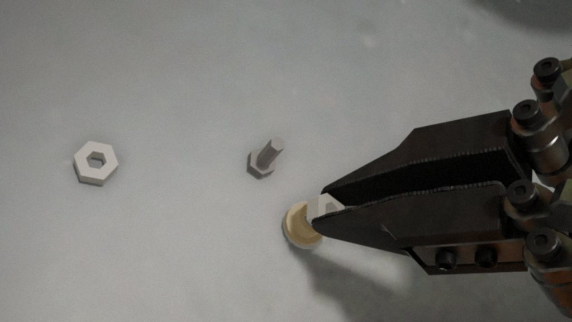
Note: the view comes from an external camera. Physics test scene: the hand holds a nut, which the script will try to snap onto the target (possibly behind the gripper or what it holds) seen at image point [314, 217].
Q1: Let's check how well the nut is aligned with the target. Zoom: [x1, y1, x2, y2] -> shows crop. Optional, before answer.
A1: [270, 170, 370, 270]
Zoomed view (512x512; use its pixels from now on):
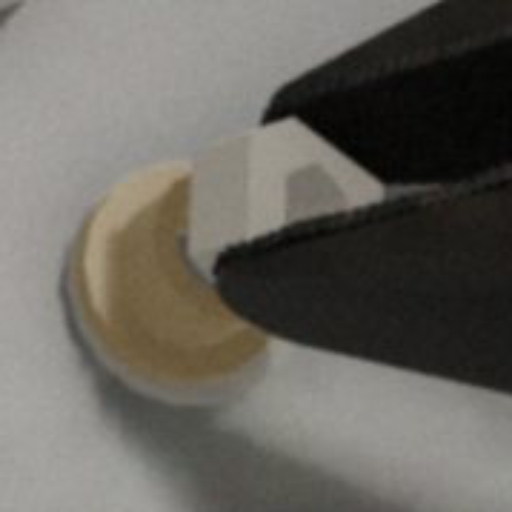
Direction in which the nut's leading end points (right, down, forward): [-0.66, 0.26, 0.70]
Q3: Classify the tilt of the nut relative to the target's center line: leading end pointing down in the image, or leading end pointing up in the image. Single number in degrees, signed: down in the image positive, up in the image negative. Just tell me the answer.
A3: -1
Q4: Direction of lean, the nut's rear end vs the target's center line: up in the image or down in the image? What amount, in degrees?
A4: Down, 1°
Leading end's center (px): (257, 226)
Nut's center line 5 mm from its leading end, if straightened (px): (290, 203)
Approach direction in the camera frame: [-0.34, 0.35, 0.87]
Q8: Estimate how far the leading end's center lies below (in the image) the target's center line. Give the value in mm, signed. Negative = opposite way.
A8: 0.3
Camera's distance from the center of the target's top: 18.6 cm
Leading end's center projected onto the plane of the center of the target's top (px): (227, 247)
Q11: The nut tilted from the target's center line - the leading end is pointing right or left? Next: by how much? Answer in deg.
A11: Left, 22°
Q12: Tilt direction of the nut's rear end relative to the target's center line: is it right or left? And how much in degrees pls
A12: Right, 22°
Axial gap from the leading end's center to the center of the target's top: 4.8 mm
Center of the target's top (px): (228, 241)
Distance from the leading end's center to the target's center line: 0.3 mm
